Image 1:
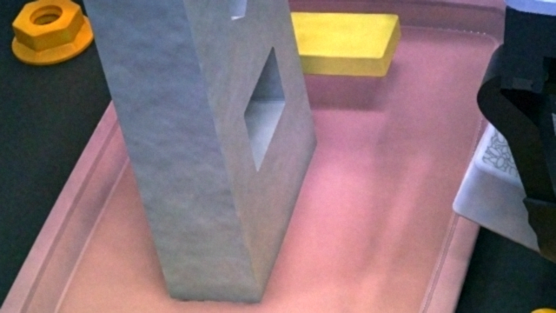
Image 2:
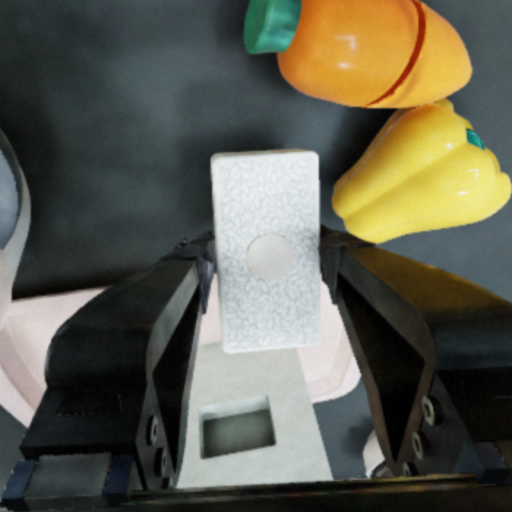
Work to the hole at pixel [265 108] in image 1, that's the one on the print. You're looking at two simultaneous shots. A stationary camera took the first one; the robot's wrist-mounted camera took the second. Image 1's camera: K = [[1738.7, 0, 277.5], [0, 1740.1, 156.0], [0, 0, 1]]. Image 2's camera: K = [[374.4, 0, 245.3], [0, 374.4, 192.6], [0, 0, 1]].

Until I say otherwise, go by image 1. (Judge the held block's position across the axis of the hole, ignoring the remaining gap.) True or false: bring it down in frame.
False
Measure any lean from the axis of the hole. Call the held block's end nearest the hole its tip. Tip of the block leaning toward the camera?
Yes
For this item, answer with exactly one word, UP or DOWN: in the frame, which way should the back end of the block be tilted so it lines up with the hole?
UP
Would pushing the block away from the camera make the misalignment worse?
No
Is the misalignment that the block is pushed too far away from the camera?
No
